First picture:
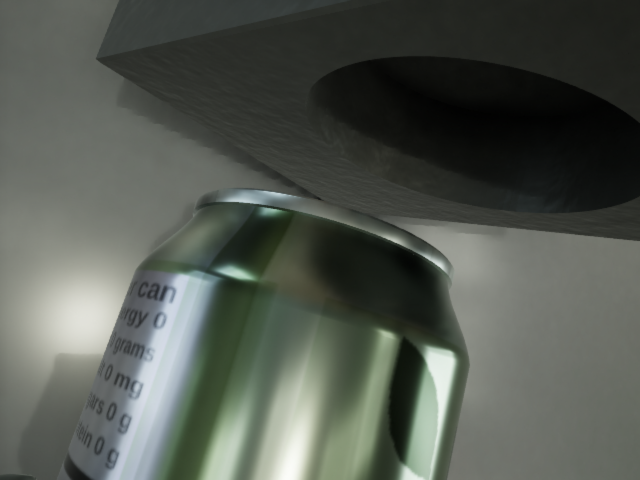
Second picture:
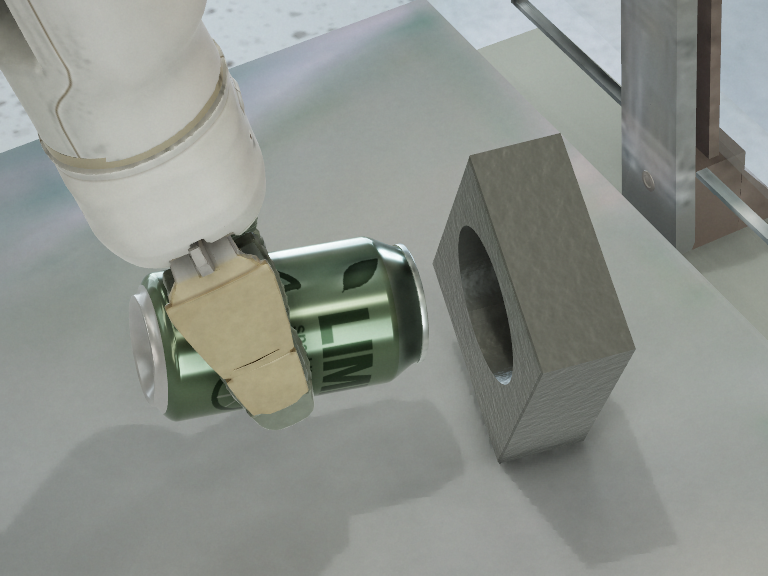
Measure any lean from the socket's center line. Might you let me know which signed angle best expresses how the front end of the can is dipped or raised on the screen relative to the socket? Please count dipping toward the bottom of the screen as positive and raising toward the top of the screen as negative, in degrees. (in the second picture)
+4°
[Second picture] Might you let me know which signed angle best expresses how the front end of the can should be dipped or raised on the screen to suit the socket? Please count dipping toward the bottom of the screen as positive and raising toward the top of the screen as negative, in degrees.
-4°
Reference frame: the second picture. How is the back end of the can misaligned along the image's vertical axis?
Tilted up
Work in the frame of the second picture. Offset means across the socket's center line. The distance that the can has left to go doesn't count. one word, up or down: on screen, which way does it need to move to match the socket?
down
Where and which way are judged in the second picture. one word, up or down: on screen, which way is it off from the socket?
up
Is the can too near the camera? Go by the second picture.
No
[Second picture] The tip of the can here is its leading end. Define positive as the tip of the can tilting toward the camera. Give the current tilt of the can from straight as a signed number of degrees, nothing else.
-3
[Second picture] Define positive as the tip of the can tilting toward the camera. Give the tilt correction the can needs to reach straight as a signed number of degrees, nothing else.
3
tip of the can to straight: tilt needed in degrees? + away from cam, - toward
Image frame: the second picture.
-3°
